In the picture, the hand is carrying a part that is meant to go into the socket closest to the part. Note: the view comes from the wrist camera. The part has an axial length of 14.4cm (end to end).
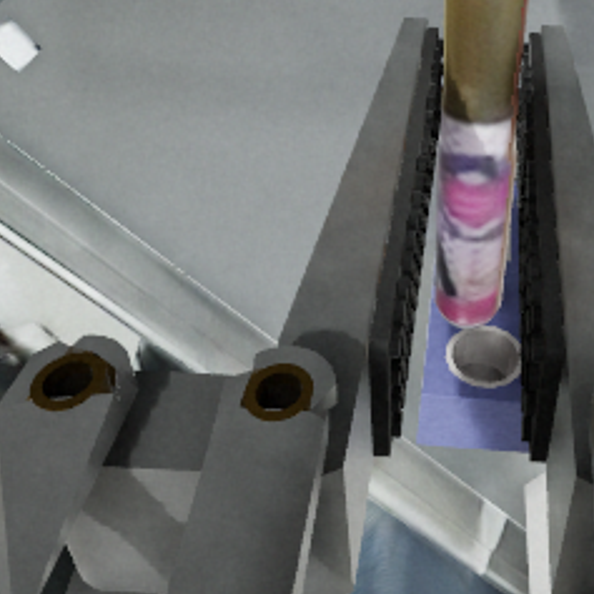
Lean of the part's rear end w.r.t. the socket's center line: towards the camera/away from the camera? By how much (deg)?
1° towards
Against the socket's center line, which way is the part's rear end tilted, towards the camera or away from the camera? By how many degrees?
1° towards
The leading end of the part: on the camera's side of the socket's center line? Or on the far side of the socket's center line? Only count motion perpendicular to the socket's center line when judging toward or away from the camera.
Camera's side
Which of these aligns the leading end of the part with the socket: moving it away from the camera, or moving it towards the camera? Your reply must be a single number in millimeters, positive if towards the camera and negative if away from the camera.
-3
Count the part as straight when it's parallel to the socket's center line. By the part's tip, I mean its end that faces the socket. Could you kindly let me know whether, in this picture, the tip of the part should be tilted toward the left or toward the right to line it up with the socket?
The tip should be tilted toward the left.
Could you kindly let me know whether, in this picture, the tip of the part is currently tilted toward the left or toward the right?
The tip is tilted toward the right.
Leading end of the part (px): [467, 309]
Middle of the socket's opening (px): [485, 355]
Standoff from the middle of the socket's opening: 26 mm
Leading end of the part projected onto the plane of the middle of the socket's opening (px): [458, 361]
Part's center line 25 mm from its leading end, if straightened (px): [477, 248]
